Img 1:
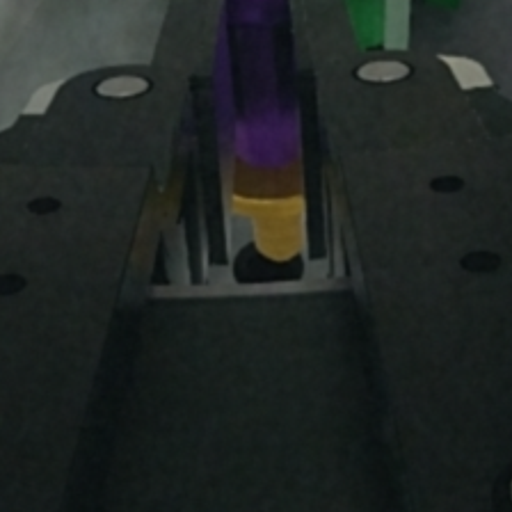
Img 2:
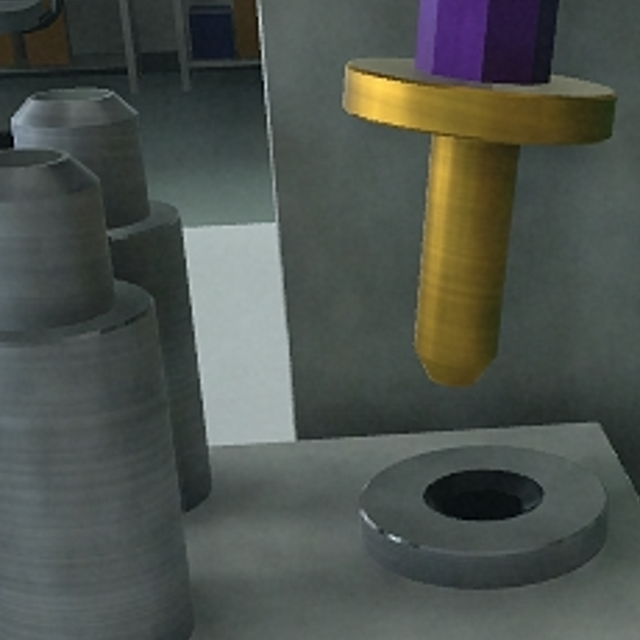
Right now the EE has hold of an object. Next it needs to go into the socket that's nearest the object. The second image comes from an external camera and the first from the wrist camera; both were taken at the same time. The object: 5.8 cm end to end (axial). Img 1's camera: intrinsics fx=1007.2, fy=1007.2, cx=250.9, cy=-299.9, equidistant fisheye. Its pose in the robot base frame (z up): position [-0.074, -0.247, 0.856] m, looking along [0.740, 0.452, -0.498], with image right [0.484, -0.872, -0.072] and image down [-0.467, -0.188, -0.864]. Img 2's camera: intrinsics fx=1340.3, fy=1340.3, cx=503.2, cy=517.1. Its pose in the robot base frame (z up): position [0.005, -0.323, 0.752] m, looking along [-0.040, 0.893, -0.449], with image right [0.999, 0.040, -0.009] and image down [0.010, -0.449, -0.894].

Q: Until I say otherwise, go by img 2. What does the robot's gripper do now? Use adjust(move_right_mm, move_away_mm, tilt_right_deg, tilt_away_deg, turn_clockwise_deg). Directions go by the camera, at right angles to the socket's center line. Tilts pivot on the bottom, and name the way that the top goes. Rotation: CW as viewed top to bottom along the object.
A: adjust(2.8, 4.5, -7, -3, 0)
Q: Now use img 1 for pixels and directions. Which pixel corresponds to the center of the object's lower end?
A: (281, 250)
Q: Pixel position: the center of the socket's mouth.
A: (268, 267)
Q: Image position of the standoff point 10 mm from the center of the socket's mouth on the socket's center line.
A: (264, 241)
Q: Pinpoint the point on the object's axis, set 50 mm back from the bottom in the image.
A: (260, 27)
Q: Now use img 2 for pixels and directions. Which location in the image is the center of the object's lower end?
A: (453, 379)
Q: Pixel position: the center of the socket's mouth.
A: (483, 494)
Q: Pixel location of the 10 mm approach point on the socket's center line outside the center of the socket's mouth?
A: (482, 405)
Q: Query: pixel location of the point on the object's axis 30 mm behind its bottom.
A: (484, 52)
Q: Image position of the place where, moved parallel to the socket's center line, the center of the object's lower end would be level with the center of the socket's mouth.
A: (456, 514)
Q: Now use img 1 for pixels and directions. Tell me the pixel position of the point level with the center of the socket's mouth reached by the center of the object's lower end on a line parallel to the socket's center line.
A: (285, 288)
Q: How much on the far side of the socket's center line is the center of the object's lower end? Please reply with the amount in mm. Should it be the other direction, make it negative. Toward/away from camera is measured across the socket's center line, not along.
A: -4.7
